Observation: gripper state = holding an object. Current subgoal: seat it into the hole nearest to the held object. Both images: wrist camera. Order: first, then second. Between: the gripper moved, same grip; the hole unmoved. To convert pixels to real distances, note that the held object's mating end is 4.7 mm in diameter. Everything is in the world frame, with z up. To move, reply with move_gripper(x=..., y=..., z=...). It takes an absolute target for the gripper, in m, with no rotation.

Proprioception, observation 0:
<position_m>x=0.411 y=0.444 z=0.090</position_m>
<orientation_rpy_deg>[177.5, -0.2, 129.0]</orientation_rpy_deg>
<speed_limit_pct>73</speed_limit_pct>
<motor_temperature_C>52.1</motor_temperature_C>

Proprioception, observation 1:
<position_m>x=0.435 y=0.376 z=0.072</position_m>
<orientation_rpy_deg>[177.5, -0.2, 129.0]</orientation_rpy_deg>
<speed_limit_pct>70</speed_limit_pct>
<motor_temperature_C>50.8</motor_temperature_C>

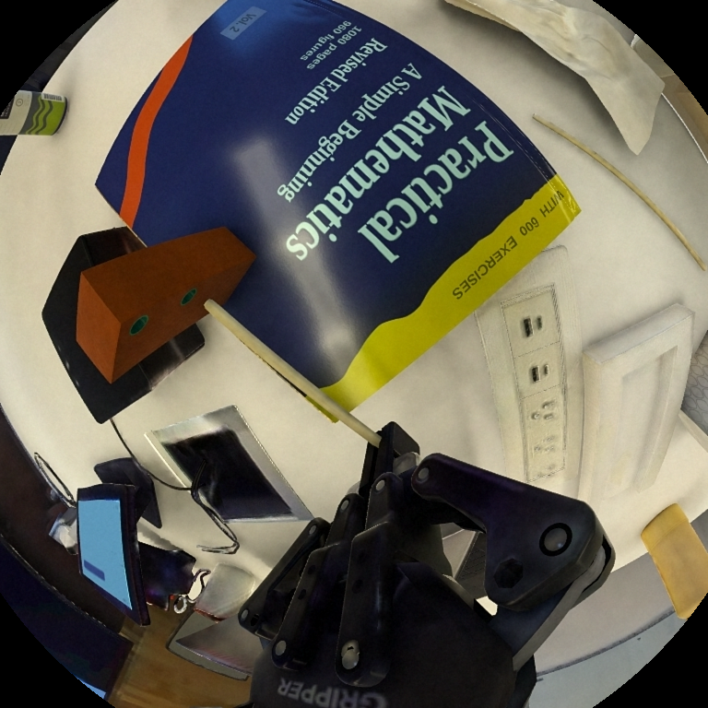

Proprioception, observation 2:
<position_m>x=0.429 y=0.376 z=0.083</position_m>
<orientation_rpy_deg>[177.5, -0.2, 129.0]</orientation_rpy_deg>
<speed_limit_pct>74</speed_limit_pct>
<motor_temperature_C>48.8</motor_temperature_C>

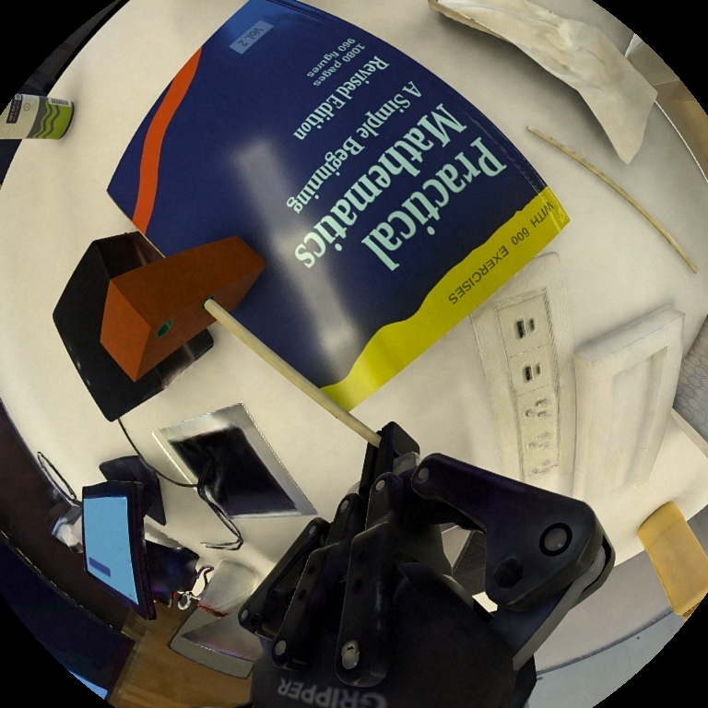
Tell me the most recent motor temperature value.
48.8 C
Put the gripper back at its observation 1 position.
move_gripper(x=0.435, y=0.376, z=0.072)
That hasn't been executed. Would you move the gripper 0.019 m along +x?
move_gripper(x=0.448, y=0.376, z=0.083)
